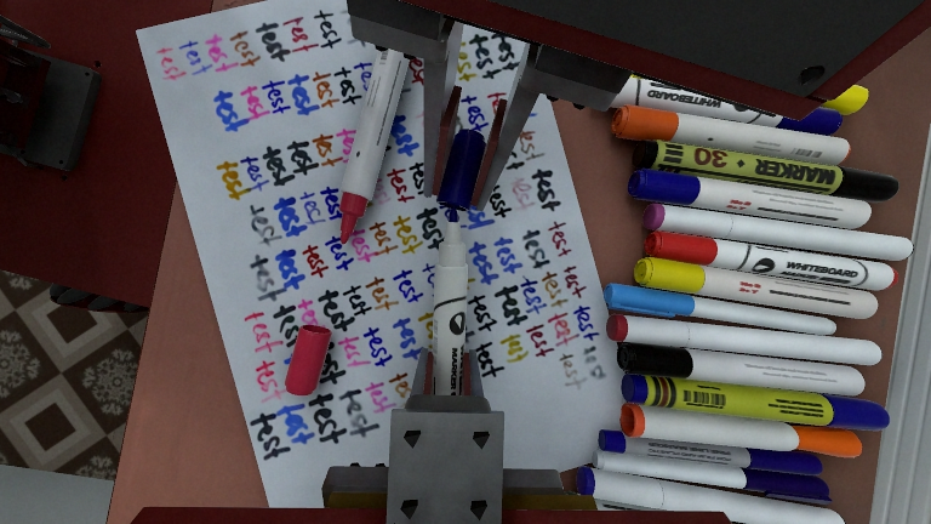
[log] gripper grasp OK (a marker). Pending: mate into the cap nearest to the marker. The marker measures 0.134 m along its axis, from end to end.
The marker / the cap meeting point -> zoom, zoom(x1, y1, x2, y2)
zoom(400, 180, 530, 310)
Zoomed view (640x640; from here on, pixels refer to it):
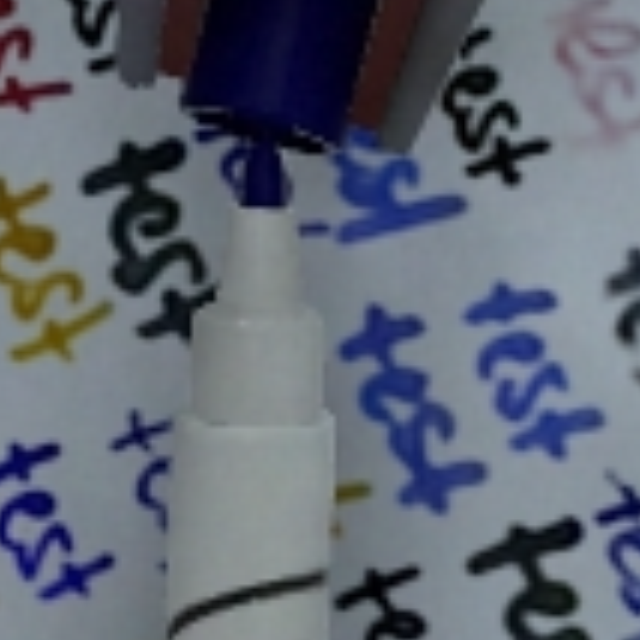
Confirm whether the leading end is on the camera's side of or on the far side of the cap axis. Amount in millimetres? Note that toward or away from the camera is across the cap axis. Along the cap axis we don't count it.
Can't tell exactly from this view: probably between 8 mm to the camera's side and 8 mm to the far side. I'd look again from closer, or from another side.
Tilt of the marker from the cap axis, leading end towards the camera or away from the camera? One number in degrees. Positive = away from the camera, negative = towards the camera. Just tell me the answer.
-11
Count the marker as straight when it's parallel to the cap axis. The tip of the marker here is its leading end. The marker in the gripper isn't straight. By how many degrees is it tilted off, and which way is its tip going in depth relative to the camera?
11°, tip toward the camera
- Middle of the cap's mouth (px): (259, 131)
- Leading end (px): (265, 135)
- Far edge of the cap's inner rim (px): (257, 142)
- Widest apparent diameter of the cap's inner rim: 144 px
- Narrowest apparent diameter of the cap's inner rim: 22 px
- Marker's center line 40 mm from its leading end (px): (249, 543)
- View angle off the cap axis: 81°
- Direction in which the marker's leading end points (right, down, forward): [0.05, -0.98, -0.19]
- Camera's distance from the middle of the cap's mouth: 16.7 cm
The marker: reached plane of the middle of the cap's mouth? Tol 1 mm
Yes
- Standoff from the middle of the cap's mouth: 0 mm
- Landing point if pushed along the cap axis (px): (266, 132)
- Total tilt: 17°
